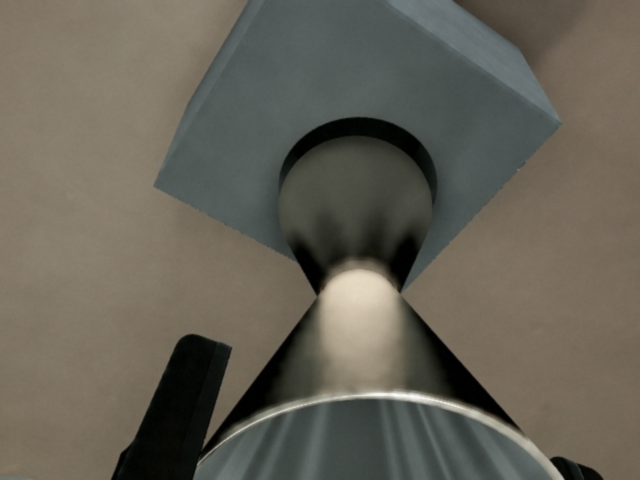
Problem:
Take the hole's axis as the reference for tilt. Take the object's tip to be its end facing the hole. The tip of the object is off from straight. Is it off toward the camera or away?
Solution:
away

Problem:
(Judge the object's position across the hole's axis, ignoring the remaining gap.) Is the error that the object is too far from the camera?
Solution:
Yes

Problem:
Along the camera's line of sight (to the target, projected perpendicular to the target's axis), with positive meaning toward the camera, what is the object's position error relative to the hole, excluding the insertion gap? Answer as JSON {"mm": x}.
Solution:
{"mm": -3}

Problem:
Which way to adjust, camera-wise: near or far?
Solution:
Near.

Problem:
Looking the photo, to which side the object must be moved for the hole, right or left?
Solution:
Right
